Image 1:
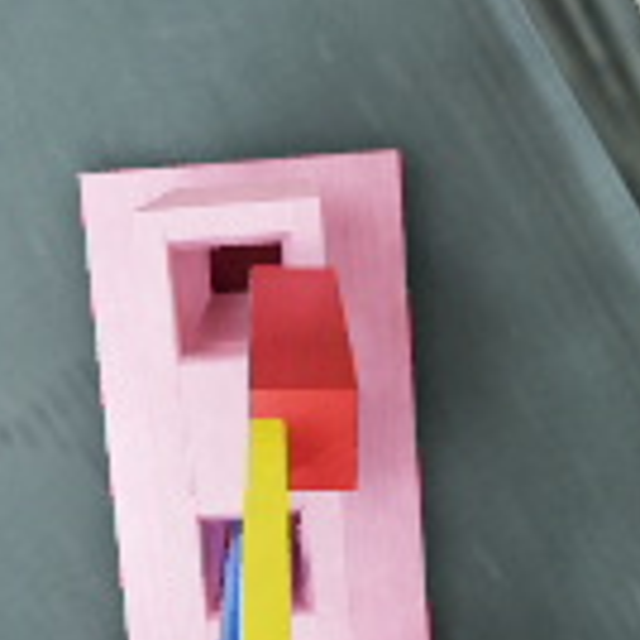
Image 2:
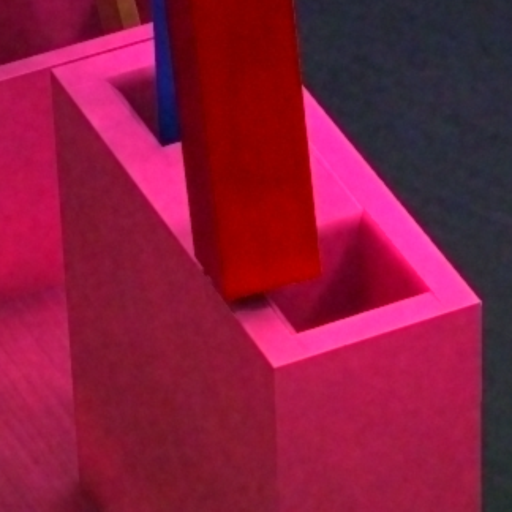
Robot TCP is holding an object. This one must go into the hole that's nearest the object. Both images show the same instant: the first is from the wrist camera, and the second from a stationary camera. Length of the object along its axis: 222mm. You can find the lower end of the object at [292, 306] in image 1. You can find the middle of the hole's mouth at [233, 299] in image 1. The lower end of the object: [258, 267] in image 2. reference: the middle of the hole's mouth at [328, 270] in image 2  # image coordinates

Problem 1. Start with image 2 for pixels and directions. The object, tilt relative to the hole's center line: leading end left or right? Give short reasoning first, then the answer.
Leading end at [258, 267]
30 mm back along its center line: [237, 87]
If it were straight, that would be at [252, 102]
The difference has a component of 13.9 px left
At about 6.94 px/mm, that's 13.9 / 6.94 = 2.0 mm
Its back end leans asin(2.0 / 30) = 4° that way, so its leading end points right
Answer: right

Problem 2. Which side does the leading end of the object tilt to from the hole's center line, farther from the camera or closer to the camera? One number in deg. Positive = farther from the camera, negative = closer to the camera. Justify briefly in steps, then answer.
Leading end at [258, 267]
30 mm back along its center line: [237, 87]
If it were straight, that would be at [252, 102]
The difference has a component of 18.2 px farther from the camera
At about 4.05 px/mm, that's 18.2 / 4.05 = 4.5 mm
Its back end leans asin(4.5 / 30) = 9° that way, so its leading end points closer to the camera
Answer: -9

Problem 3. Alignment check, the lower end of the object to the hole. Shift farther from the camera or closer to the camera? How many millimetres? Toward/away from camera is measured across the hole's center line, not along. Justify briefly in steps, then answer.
Leading end at [258, 267], hole at [328, 270]
Gap along the axis ≈ 3.1 mm
Pushed straight in, it lands at [258, 283]
Its miss has a component of 11.3 px closer to the camera
Scale that way ≈ 4.16 px/mm
Offset = 11.3 / 4.16 = 2.7 mm
Answer: farther, 2.7 mm

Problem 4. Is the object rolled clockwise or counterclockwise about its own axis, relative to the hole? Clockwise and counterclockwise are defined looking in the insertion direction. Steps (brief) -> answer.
Across its leading end, its midline runs from [210, 279] to [305, 254]
Matched to the hole, that would run from [211, 281] to [303, 252]
So it's rolled about 5° clockwise
Answer: clockwise
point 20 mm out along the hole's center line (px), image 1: [229, 315]
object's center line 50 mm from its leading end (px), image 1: [300, 412]
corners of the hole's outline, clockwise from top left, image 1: [167, 242], [289, 233], [298, 354], [178, 363]
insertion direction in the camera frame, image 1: [-0.03, -0.17, 0.98]
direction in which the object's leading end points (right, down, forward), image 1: [-0.04, -0.33, 0.94]
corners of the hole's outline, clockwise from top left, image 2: [230, 250], [362, 209], [427, 289], [293, 332]
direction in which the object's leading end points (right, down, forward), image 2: [0.08, 0.88, 0.47]
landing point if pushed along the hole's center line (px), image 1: [292, 304]
